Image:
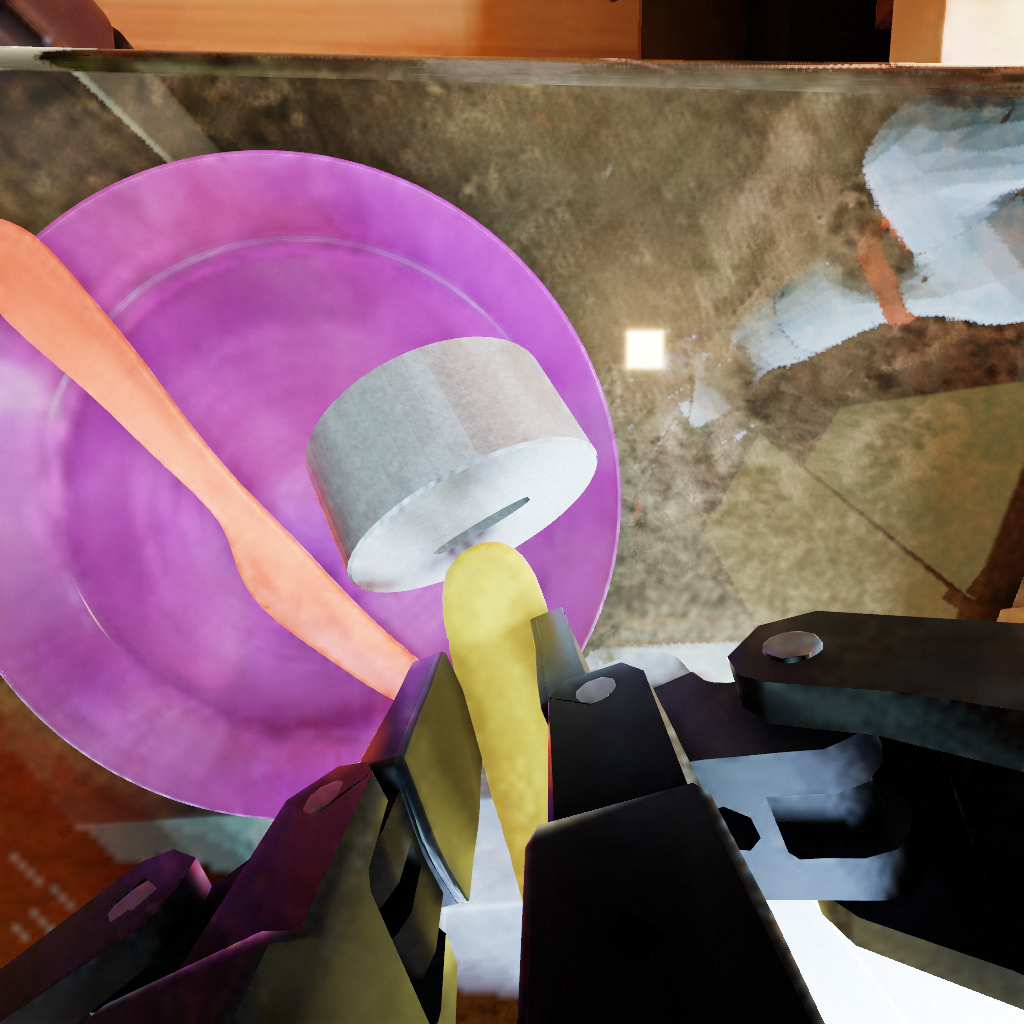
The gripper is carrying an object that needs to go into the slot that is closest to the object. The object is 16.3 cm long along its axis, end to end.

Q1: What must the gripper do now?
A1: Tilt the object's back end 11° right, pivoting on its leading end. Shift the object 3.0 mm right and 5.7 mm to the near side. Then slide it straight in.
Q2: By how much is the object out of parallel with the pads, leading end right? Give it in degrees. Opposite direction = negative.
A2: 3
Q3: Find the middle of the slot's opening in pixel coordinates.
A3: (481, 526)
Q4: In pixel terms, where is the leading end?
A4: (475, 545)
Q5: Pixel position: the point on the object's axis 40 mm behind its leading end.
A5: (529, 733)
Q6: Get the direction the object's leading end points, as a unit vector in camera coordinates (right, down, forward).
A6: [-0.29, -0.89, 0.36]
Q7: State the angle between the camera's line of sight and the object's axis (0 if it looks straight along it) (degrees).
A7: 71°
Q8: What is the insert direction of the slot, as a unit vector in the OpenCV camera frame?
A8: [-0.46, -0.83, 0.33]
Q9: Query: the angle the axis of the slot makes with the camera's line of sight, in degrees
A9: 71°
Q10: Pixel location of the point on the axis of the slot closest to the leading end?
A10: (484, 531)
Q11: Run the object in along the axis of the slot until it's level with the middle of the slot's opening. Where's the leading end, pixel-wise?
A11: (473, 540)
